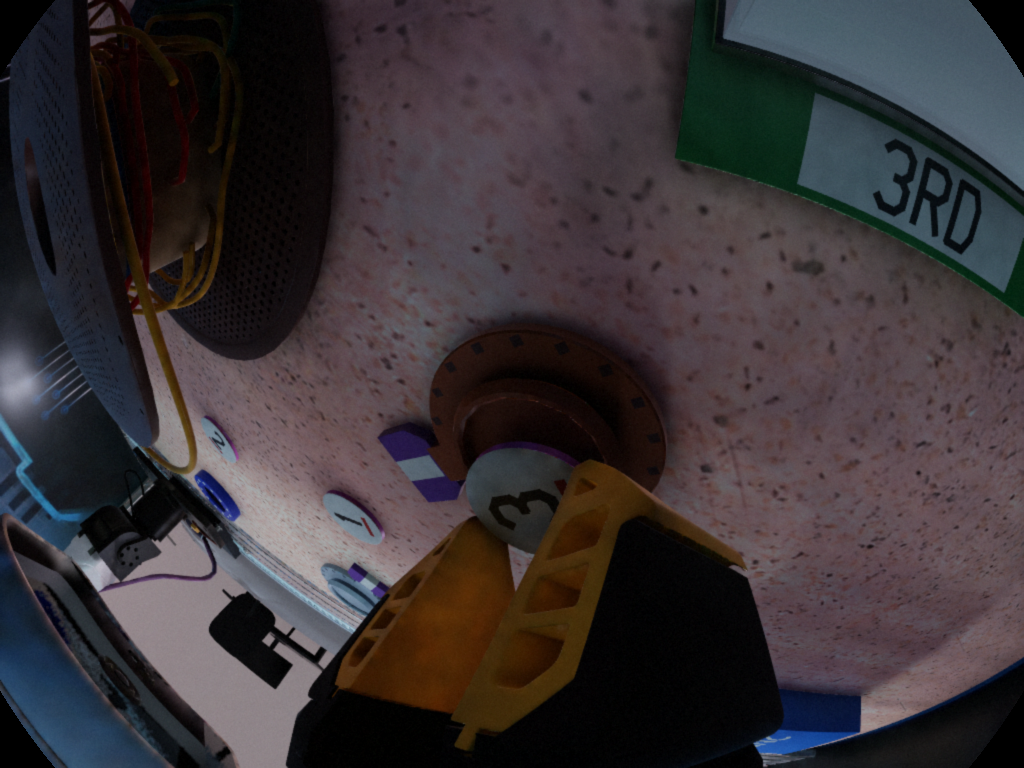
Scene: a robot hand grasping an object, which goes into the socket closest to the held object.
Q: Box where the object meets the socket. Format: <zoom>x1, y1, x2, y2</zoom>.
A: <zoom>330, 320, 630, 620</zoom>
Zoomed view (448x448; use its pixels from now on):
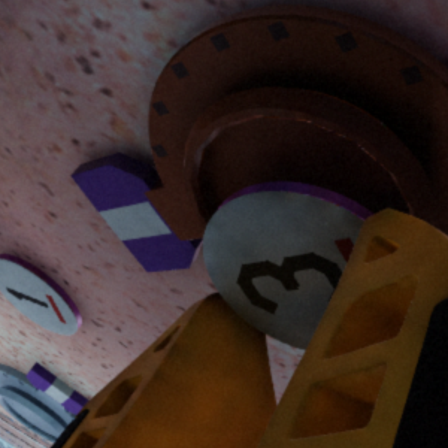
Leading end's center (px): [309, 270]

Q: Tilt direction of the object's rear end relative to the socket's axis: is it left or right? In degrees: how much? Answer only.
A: Left, 2°

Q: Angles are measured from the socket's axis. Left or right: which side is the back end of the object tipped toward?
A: Left
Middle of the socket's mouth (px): [297, 214]
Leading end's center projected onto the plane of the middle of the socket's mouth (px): [321, 244]
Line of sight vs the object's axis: 48°
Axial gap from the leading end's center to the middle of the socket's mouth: 6.7 mm
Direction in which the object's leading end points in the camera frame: [0.38, -0.46, 0.80]

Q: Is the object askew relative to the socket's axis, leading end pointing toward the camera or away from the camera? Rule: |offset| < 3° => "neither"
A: Away

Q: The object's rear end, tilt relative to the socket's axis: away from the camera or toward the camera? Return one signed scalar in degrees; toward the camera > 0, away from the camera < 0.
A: 4

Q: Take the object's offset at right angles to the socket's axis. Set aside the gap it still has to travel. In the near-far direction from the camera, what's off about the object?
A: It's too far from the camera.
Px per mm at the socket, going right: 5.5
